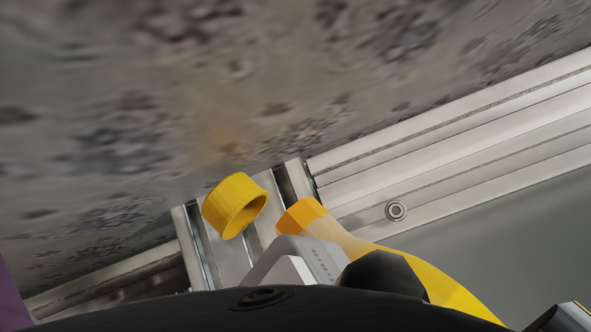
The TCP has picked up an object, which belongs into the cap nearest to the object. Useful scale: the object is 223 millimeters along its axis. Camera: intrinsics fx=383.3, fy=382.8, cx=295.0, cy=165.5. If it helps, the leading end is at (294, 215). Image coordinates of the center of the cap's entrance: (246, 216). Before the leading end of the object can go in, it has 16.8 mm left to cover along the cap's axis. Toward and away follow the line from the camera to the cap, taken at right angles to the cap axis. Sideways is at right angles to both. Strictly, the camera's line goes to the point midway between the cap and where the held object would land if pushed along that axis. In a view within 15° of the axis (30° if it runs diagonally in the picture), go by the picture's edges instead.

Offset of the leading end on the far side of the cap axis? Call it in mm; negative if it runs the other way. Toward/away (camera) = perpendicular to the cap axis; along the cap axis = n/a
6
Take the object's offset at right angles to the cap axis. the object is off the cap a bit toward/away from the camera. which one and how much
away, 6 mm
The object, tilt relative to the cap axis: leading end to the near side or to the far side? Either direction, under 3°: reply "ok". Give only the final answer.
Far side
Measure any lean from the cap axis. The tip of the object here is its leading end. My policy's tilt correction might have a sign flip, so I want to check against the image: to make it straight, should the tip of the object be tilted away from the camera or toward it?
The tip should be tilted toward the camera.
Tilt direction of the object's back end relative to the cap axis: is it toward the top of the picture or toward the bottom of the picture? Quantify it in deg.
4.9° down
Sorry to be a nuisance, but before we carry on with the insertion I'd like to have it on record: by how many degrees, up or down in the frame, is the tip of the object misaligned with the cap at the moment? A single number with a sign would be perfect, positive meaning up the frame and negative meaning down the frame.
+4.9°
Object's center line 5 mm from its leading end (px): (300, 222)
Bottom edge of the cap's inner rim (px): (226, 237)
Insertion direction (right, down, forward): [-0.72, -0.63, 0.27]
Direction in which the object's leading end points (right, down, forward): [-0.64, -0.64, 0.43]
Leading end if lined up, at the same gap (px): (269, 238)
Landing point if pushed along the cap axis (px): (271, 194)
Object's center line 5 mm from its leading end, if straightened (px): (301, 221)
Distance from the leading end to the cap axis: 18 mm
